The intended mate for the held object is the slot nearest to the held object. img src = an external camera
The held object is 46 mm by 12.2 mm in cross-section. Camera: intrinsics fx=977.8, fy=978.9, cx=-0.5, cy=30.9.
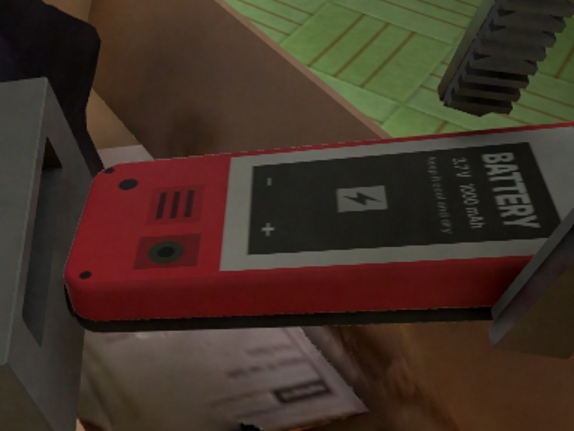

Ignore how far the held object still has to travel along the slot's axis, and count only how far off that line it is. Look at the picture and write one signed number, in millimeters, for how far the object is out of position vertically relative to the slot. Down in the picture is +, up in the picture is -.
+2 mm

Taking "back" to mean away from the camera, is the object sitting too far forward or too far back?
too far back

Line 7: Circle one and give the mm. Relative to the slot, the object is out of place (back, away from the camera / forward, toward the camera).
Back, away from the camera, 4 mm
